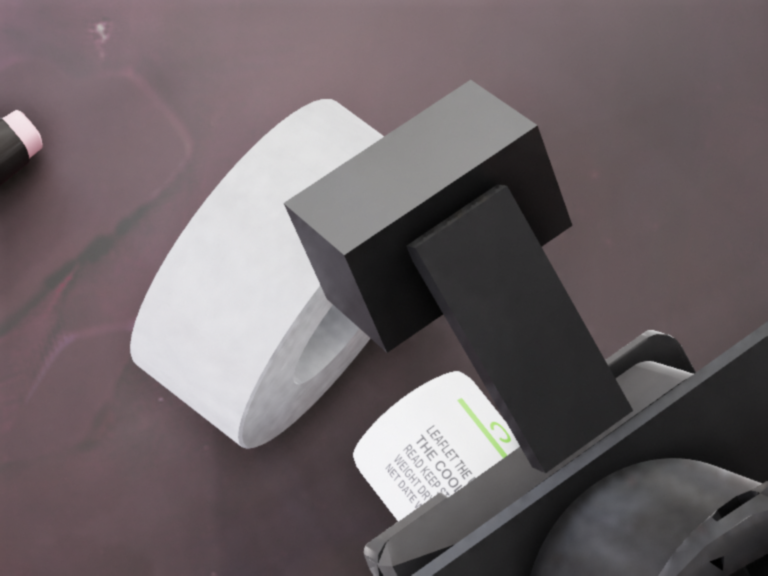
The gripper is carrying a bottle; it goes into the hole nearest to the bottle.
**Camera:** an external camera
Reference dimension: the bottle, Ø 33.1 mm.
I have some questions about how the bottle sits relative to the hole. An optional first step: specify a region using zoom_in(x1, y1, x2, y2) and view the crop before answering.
zoom_in(170, 150, 590, 570)
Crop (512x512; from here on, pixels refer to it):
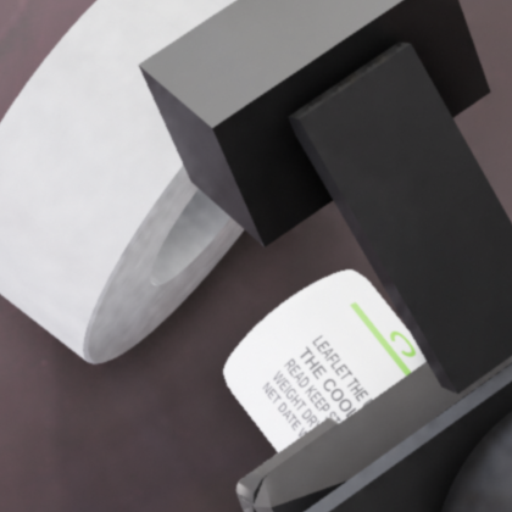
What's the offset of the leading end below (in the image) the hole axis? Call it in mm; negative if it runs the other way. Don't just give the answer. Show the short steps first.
Leading end at [288, 321], hole at [215, 203]
Gap along the axis ≈ 24.5 mm
Pushed straight in, it lands at [187, 244]
Its miss has a component of 49.9 px down in the image
Scale that way ≈ 5.27 px/mm
Offset = 49.9 / 5.27 = 9.5 mm
Answer: +9.5
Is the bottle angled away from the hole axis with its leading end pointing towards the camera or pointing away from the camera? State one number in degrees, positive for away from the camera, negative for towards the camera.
+5
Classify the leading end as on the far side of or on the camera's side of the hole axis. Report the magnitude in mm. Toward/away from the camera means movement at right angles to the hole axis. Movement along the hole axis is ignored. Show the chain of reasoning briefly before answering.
Leading end at [288, 321], hole at [215, 203]
Gap along the axis ≈ 24.5 mm
Pushed straight in, it lands at [187, 244]
Its miss has a component of 2.1 px away from the camera
Scale that way ≈ 1.1 px/mm
Offset = 2.1 / 1.1 = 1.9 mm
Answer: Far side, 1.9 mm
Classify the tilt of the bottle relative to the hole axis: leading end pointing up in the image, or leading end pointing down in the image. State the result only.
Up
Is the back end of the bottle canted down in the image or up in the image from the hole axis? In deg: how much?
Down, 14°
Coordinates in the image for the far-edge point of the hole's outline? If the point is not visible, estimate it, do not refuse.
[231, 216]
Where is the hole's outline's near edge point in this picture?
[198, 188]
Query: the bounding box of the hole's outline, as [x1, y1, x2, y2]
[151, 120, 279, 285]
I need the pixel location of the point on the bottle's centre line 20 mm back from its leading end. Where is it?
[352, 403]
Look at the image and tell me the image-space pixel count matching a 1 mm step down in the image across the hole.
5.3
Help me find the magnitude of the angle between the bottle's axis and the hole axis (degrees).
15°
